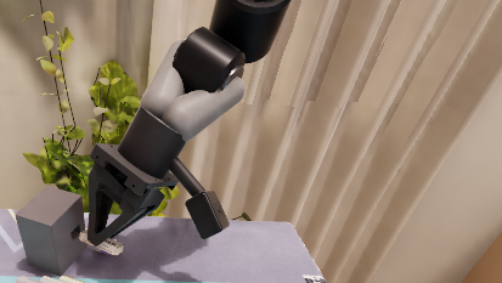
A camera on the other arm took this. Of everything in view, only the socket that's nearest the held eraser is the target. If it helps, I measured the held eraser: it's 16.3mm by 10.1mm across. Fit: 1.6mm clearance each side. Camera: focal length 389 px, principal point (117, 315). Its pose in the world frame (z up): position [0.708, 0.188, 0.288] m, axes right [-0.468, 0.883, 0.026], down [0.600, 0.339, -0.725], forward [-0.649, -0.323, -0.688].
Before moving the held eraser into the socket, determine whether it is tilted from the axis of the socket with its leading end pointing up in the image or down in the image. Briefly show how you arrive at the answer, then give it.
Leading end at (83, 234)
50 mm back along its center line: (119, 249)
If it were straight, that would be at (120, 246)
The difference has a component of 4.1 px down in the image
At about 0.89 px/mm, that's 4.1 / 0.89 = 4.6 mm
Its tail end leans asin(4.6 / 50) = 5° that way, so its leading end points up in the image
=> up

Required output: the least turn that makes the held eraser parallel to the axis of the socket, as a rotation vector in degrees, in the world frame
[5, 0, 2]

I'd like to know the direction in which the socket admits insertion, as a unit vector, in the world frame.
[0.00, -1.00, 0.00]

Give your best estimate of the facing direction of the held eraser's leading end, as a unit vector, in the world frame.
[-0.04, -1.00, 0.08]

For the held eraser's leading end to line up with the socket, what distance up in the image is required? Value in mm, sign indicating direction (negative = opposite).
-1.4

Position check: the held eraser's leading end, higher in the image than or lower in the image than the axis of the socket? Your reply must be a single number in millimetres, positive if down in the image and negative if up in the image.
-1.4

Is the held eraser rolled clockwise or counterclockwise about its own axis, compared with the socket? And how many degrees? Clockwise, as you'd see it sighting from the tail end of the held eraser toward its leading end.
Hard to tell from this view: probably between 54 degrees clockwise and 13 degrees clockwise. I'd look again from closer, or from another side.

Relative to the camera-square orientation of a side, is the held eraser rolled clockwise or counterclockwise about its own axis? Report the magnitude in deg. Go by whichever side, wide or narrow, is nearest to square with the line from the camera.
Hard to tell from this view: somewhere between 13 degrees counterclockwise and 54 degrees counterclockwise. A closer look or another angle would help.

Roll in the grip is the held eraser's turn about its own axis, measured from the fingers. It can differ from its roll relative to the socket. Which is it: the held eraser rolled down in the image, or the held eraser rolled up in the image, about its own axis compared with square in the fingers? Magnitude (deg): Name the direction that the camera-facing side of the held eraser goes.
Unclear from this view: somewhere between 12 degrees up and 29 degrees down. I'd look again from closer, or from another side.

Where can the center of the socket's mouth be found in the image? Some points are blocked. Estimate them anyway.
(75, 233)

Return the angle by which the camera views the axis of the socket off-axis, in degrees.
61 degrees

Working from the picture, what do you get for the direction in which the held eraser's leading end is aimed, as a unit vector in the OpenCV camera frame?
[-0.86, -0.42, 0.29]

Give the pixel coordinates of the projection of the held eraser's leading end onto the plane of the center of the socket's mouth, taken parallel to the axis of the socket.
(75, 231)
